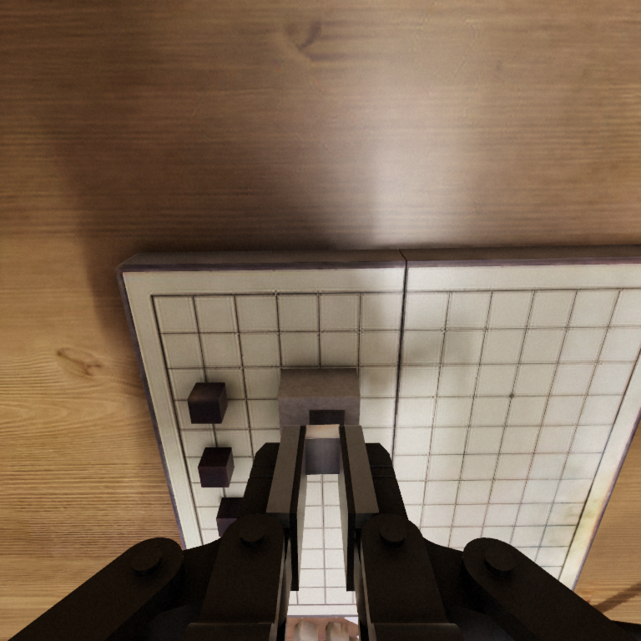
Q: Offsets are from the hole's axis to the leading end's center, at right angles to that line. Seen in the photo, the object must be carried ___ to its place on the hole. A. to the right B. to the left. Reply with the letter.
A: A

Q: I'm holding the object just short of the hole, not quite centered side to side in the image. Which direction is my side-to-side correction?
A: Rightward.

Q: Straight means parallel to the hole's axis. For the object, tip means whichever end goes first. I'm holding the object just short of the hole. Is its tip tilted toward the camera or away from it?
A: Away from the camera.
